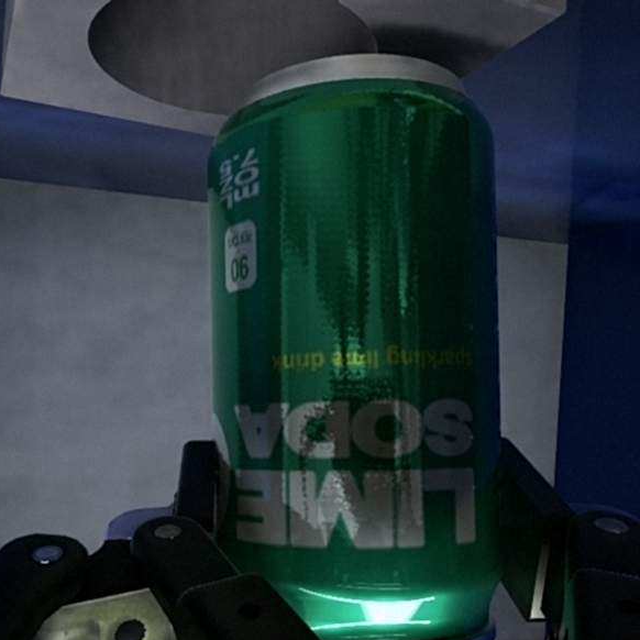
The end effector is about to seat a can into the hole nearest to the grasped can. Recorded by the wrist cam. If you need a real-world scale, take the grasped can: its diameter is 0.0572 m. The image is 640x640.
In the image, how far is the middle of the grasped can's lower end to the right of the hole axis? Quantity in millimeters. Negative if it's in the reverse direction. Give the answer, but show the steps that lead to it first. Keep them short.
Leading end at x=345, y=108, hole at x=232, y=58
Gap along the axis ≈ 9.6 mm
Pushed straight in, it lands at x=348, y=61
Its miss has a component of 116.2 px to the right
Scale that way ≈ 4.86 px/mm
Offset = 116.2 / 4.86 = 23.9 mm
Answer: +23.9

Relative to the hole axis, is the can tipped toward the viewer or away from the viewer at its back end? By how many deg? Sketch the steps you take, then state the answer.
Leading end at x=345, y=108
50 mm back along its center line: x=350, y=351
If it were straight, that would be at x=330, y=351
The difference has a component of 0.1 px toward the viewer
At about 0.67 px/mm, that's 0.1 / 0.67 = 0.1 mm
Its back end leans asin(0.1 / 50) = 0° that way
Answer: 0°

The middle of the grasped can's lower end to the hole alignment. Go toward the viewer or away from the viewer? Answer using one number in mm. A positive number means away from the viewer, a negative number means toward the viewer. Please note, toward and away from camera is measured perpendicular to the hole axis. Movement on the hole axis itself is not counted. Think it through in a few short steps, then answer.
Leading end at x=345, y=108, hole at x=232, y=58
Gap along the axis ≈ 9.6 mm
Pushed straight in, it lands at x=348, y=61
Its miss has a component of 0.1 px toward the viewer
Scale that way ≈ 2.31 px/mm
Offset = 0.1 / 2.31 = 0.0 mm
Answer: 0.0
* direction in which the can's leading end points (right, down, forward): [-0.02, -1.00, 0.01]
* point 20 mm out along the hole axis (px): x=226, y=154
